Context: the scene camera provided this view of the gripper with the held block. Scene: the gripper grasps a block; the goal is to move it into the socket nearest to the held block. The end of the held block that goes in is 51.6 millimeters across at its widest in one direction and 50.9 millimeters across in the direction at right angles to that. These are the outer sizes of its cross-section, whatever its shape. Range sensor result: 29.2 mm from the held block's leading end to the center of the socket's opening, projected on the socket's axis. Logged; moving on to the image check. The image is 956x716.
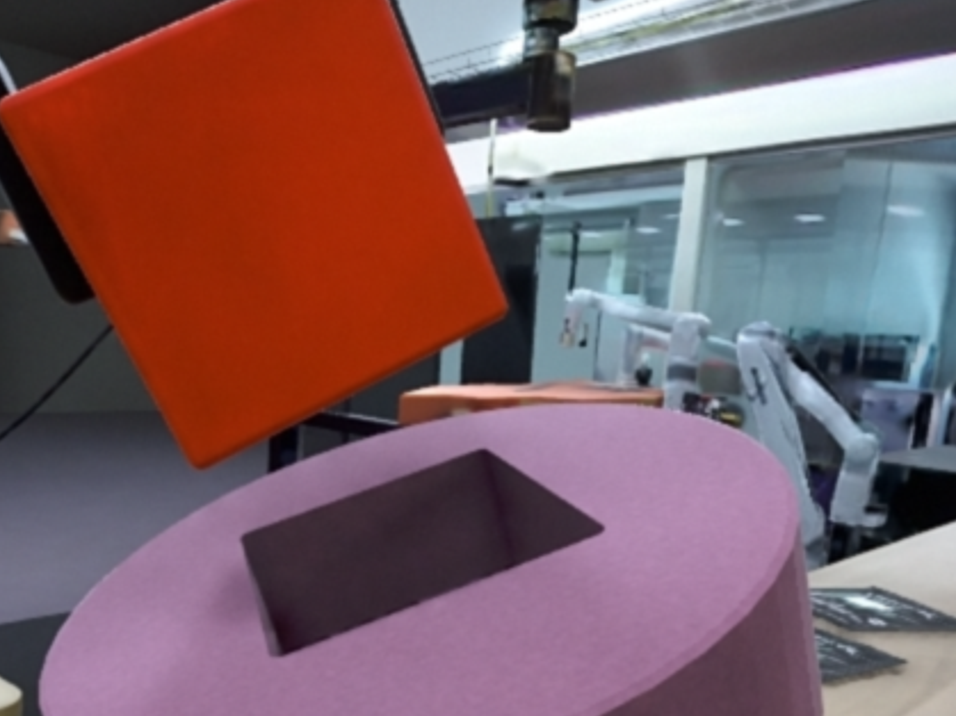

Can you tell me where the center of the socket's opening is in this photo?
(398, 533)
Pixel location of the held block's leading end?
(328, 373)
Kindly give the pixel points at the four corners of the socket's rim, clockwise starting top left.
(238, 535), (484, 447), (610, 530), (270, 660)
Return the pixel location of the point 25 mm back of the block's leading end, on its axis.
(261, 235)
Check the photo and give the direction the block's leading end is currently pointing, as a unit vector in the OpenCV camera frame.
[0.41, 0.86, 0.30]
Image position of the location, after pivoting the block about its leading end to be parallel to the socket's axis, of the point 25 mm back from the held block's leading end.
(282, 226)
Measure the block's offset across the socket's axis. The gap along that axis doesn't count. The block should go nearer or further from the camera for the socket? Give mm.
Nearer, 7 mm.
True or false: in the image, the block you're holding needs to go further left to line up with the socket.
False
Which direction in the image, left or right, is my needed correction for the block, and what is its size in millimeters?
Right, 3 mm
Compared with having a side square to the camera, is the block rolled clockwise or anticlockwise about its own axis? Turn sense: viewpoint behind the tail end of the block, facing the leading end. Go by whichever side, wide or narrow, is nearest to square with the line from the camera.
Anticlockwise
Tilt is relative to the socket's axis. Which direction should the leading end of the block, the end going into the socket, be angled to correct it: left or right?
left
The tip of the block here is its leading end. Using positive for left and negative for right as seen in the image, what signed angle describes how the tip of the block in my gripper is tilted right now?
-9°
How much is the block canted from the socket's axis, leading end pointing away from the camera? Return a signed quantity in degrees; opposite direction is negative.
-1
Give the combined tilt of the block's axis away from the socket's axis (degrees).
9 degrees
